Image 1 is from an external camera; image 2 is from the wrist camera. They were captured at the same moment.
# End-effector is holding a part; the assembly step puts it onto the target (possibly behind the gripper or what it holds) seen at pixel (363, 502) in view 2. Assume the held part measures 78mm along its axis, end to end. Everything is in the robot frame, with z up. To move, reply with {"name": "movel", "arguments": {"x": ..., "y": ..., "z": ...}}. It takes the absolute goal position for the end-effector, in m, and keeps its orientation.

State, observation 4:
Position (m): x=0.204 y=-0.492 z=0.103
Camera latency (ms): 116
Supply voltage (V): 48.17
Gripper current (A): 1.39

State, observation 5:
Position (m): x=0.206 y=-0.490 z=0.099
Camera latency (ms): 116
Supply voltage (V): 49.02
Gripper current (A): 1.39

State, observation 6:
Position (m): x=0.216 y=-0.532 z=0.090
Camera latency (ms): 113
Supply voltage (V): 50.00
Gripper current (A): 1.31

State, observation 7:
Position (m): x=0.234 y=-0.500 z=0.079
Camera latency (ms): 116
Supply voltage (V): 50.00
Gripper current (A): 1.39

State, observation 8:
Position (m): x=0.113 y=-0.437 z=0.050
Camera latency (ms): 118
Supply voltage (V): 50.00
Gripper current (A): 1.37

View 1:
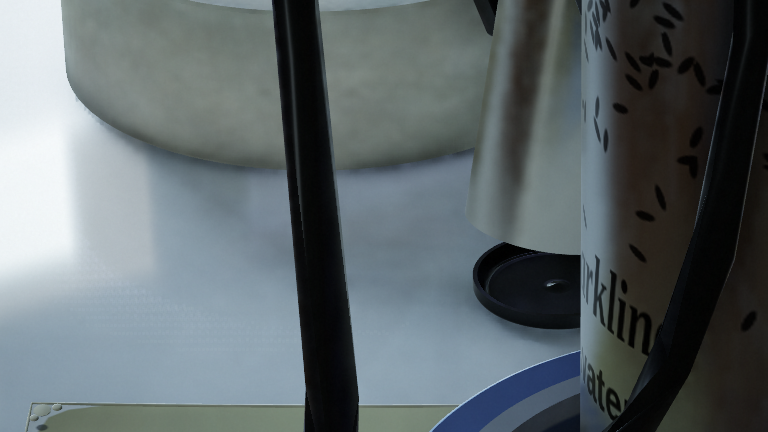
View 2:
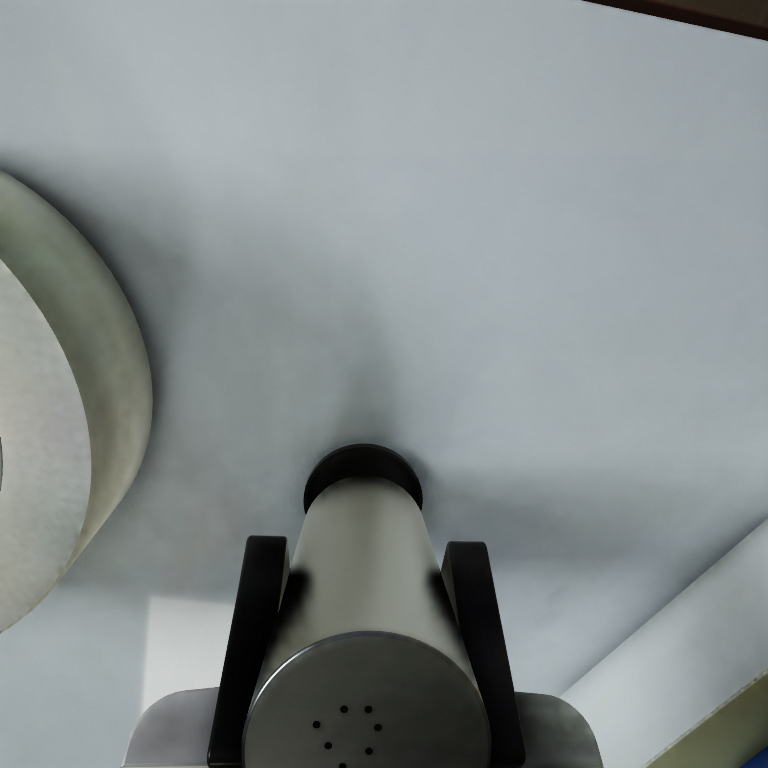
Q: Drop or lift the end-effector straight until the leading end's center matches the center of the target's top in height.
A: {"name": "movel", "arguments": {"x": 0.113, "y": -0.437, "z": 0.038}}
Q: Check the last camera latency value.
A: 118 ms
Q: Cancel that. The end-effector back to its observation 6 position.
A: {"name": "movel", "arguments": {"x": 0.216, "y": -0.532, "z": 0.090}}
